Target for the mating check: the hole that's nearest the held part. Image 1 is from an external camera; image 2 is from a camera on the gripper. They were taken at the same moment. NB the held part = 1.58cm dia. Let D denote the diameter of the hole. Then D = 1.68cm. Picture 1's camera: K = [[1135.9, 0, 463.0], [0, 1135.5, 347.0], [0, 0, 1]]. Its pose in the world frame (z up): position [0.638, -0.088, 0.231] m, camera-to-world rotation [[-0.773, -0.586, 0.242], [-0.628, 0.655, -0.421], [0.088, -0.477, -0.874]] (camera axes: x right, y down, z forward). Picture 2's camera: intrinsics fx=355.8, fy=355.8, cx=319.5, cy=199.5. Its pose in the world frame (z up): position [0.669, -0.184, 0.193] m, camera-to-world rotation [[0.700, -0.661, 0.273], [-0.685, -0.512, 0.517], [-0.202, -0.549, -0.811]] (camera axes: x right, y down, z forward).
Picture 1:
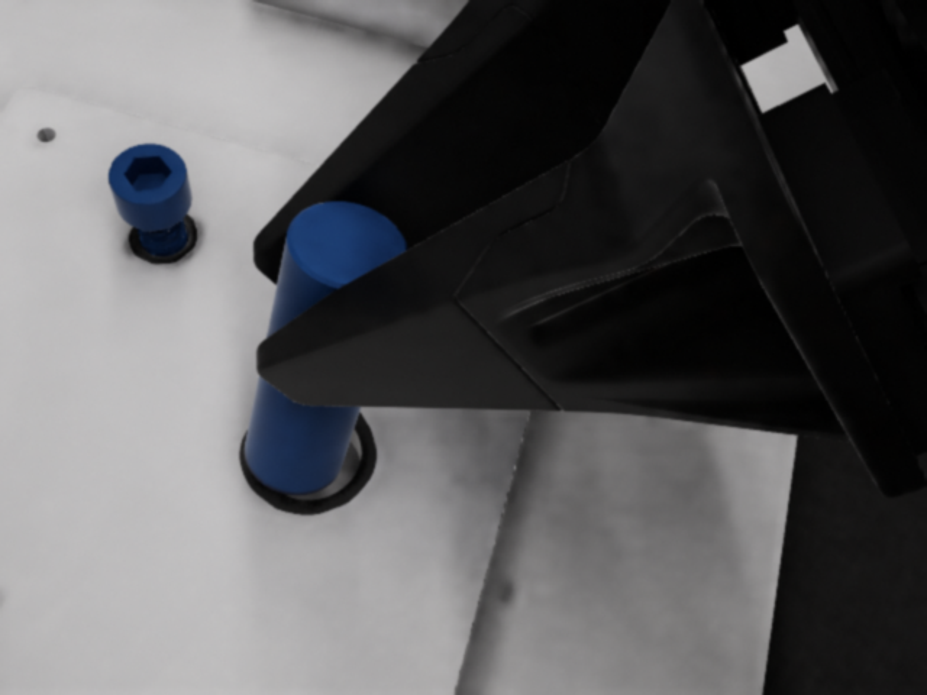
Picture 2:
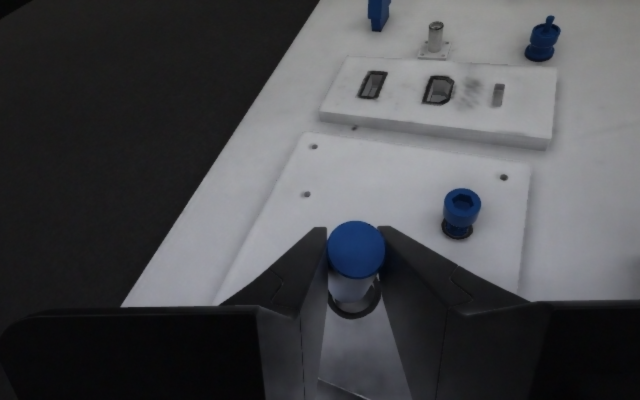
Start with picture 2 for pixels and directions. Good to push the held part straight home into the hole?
No. Tilt the held part's upper end 6.3° left and 13.5° away from the camera, pivoting on its bottom. Move the held part 1 mm right and 3 mm toward the camera. Then guide it straight in.
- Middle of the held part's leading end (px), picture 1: (293, 454)
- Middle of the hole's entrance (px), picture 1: (309, 451)
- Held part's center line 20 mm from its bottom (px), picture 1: (313, 379)
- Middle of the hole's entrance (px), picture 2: (353, 290)
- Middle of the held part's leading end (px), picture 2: (347, 282)
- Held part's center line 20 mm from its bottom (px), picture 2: (350, 271)
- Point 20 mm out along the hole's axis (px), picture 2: (345, 271)
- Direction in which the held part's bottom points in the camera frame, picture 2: [0.03, 0.39, 0.92]
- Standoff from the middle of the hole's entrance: 3 mm
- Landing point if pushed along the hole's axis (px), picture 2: (348, 285)
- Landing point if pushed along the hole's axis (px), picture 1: (294, 461)
